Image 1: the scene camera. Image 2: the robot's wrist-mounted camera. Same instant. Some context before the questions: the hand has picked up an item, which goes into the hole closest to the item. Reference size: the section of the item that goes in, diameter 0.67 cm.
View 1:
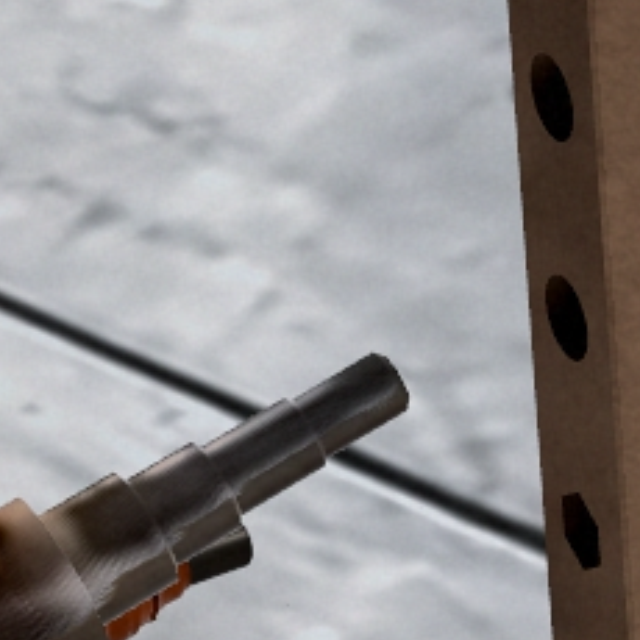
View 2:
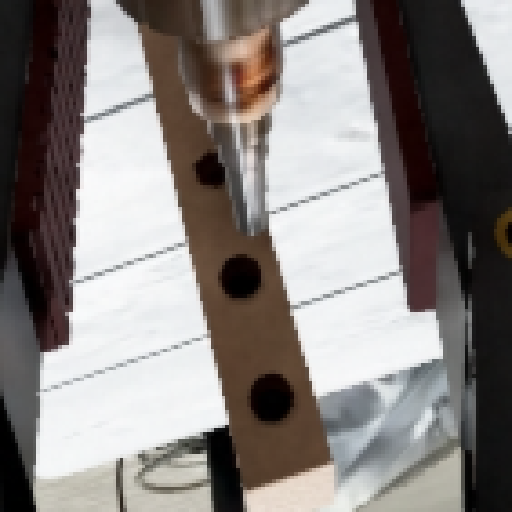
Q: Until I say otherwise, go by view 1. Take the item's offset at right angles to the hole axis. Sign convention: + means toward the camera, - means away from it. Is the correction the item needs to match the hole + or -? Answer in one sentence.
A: The correction is +.

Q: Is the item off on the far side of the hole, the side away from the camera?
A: Yes

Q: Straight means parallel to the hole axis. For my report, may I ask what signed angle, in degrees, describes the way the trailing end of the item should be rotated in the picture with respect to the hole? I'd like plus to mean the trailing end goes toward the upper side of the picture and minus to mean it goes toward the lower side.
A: +14°

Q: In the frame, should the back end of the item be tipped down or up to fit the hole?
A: up

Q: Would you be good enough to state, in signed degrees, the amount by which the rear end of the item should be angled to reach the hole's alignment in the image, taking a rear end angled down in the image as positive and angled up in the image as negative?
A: -14°

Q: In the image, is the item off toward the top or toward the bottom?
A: Bottom

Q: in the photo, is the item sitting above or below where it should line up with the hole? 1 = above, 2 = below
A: 2

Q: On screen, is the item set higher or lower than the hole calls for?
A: lower

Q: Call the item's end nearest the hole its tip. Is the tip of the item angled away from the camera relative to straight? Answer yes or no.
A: no

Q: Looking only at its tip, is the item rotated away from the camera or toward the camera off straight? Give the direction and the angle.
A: Toward the camera, 12°

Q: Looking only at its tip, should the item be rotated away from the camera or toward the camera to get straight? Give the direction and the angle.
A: Away from the camera, 12°
